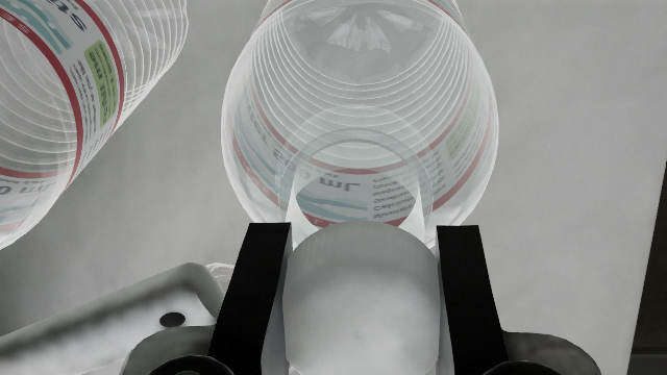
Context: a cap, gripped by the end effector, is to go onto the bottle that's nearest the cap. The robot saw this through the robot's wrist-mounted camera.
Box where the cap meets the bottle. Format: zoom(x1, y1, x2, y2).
zoom(210, 35, 550, 375)
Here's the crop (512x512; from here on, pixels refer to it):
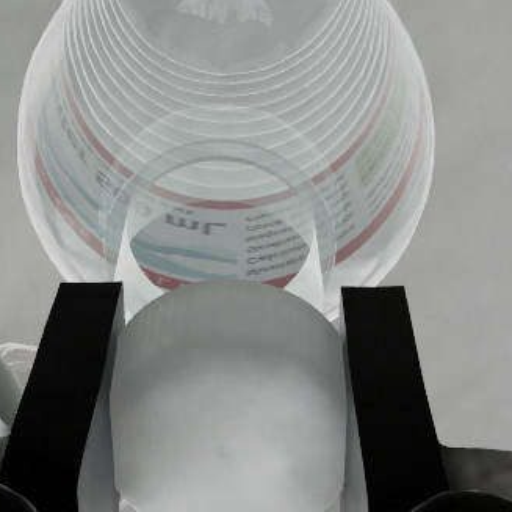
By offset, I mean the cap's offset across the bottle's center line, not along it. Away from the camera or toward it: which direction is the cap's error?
Away from the camera.
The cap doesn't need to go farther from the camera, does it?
No, it doesn't.
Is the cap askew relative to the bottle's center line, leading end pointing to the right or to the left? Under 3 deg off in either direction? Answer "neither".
neither
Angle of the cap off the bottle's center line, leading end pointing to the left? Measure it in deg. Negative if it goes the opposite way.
-1
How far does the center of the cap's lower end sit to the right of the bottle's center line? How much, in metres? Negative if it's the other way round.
0.0015
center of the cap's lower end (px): (229, 385)
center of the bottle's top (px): (219, 252)
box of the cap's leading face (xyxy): [107, 279, 353, 482]
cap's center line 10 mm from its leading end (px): (227, 441)
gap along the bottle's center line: 0.0168 m
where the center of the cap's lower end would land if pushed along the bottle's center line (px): (230, 311)
